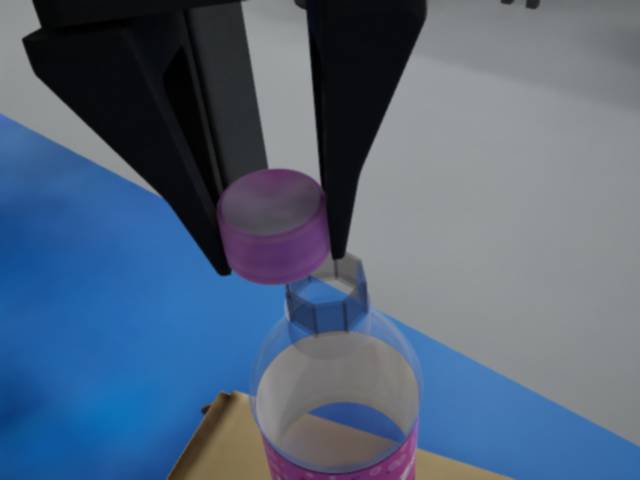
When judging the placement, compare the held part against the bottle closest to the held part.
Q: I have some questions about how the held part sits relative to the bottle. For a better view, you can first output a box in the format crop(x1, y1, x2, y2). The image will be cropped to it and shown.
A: crop(130, 110, 440, 420)
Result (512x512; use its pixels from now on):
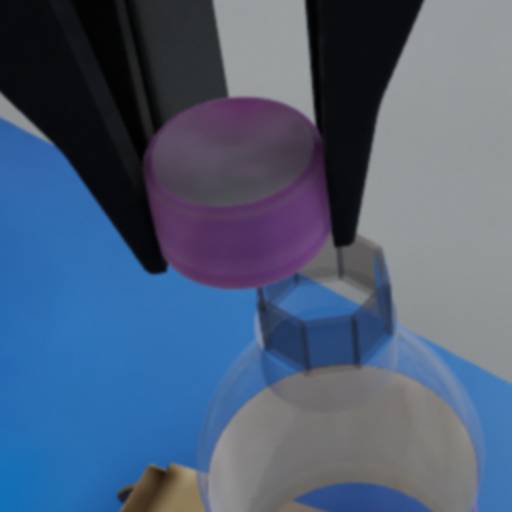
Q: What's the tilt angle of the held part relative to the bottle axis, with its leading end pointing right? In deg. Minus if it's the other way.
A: 0
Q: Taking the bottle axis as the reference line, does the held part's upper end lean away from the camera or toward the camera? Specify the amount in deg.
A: toward, 2°
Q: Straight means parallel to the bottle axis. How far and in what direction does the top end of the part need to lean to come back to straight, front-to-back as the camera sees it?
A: 2° away from the camera
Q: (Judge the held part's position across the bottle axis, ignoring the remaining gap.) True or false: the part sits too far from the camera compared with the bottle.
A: True
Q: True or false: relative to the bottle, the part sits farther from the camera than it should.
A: True
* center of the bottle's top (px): (320, 273)
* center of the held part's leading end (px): (244, 223)
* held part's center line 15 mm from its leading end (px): (233, 158)
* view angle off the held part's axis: 45°
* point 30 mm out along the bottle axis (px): (306, 137)
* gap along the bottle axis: 9 mm
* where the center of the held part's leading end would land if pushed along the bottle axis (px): (250, 259)
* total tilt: 2°
